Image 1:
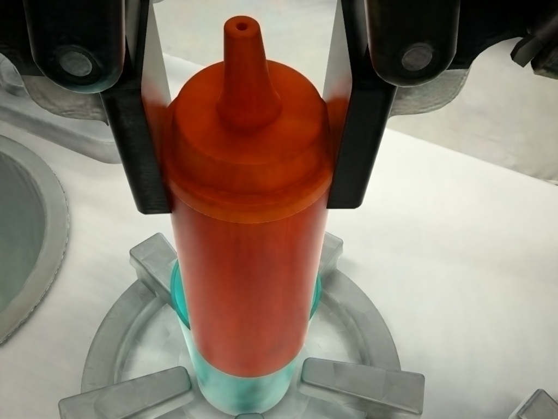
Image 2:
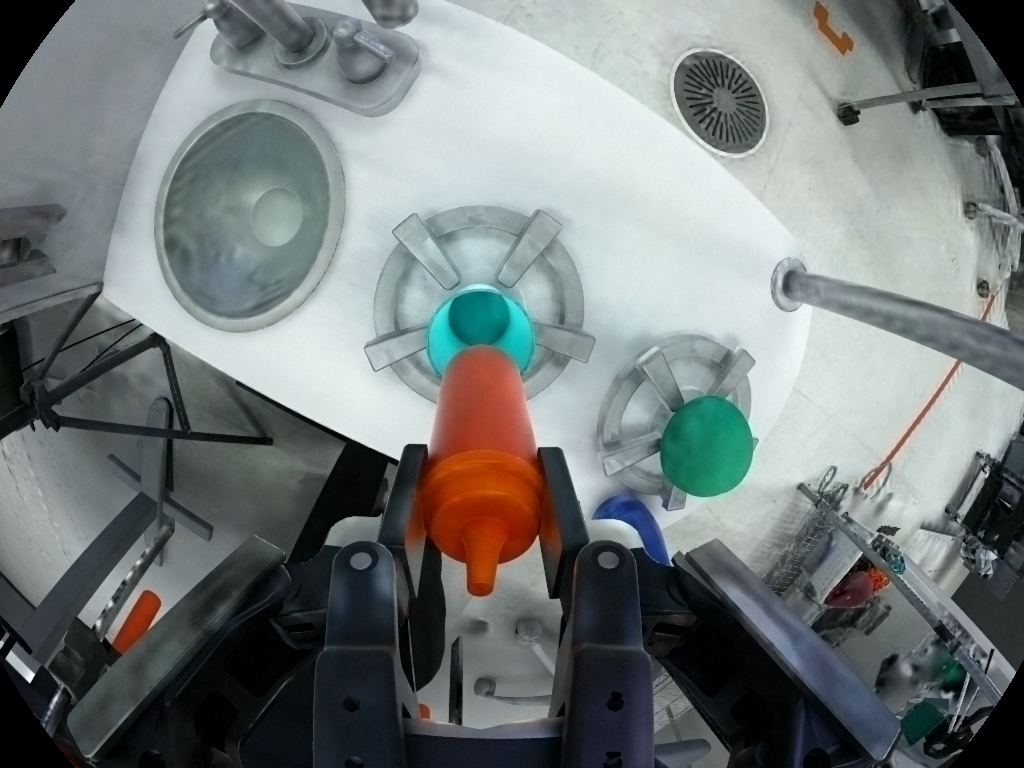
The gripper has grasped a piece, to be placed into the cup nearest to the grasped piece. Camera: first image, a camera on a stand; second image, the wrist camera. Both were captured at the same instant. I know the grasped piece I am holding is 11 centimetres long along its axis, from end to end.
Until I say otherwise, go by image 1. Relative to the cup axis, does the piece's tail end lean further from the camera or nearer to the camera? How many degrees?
0 deg
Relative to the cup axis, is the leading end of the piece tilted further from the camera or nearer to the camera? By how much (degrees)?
0 deg
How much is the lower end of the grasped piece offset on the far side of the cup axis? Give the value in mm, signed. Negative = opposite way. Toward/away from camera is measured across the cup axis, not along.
-16.9
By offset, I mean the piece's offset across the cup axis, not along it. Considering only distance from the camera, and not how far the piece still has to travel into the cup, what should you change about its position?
Move it farther from the camera
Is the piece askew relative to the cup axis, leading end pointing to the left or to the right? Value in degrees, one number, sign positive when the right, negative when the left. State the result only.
-1
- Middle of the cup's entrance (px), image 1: (246, 280)
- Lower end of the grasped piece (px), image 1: (249, 324)
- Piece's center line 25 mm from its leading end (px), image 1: (251, 280)
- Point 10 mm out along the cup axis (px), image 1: (246, 263)
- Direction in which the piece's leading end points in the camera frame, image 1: [-0.06, 0.62, 0.78]
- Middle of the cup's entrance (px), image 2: (480, 343)
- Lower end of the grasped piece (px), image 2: (481, 381)
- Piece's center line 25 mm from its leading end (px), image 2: (483, 403)
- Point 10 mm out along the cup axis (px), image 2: (480, 349)
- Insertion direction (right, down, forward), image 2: [-0.09, -0.35, 0.93]
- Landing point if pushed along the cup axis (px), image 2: (481, 379)
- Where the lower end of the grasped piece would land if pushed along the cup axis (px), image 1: (249, 328)
